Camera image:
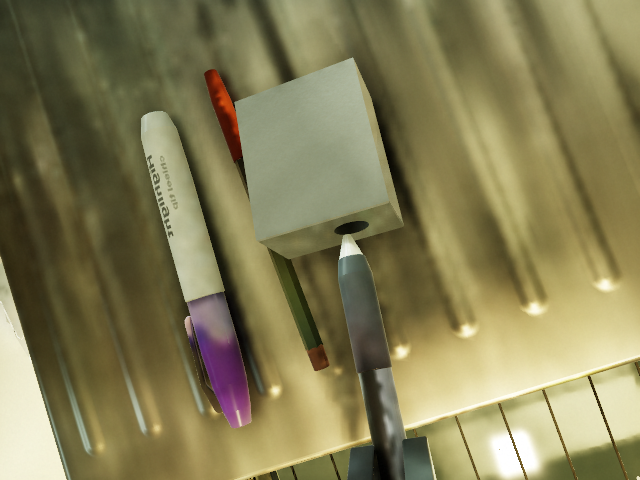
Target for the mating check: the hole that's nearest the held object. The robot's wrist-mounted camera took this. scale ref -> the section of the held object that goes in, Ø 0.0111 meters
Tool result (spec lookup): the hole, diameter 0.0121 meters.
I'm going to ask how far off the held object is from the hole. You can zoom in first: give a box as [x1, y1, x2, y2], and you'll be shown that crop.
[240, 200, 400, 360]
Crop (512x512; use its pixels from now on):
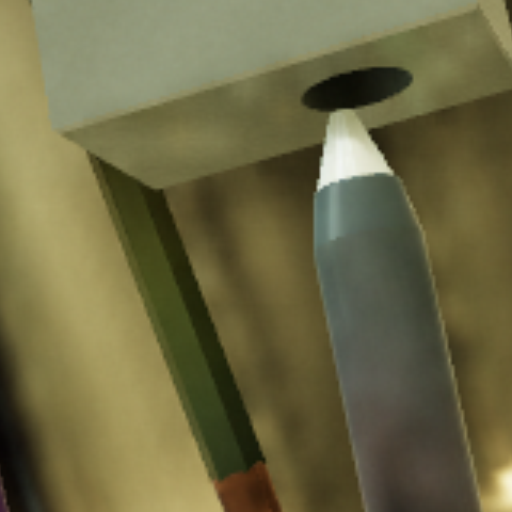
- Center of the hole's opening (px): (356, 89)
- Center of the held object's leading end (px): (341, 112)
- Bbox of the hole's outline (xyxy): [301, 67, 412, 110]
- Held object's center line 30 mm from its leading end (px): (401, 400)
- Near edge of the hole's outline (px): (353, 70)
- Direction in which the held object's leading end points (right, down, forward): [-0.18, -0.94, 0.30]
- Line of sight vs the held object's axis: 73°
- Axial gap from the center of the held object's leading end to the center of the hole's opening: 3.9 mm
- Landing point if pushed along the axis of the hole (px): (333, 77)
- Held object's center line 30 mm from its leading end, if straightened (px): (403, 399)
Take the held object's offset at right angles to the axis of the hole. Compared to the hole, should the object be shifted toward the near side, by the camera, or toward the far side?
Toward the far side, 5.4 mm.
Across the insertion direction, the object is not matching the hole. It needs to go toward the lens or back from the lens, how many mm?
Back from the lens, 5.4 mm.
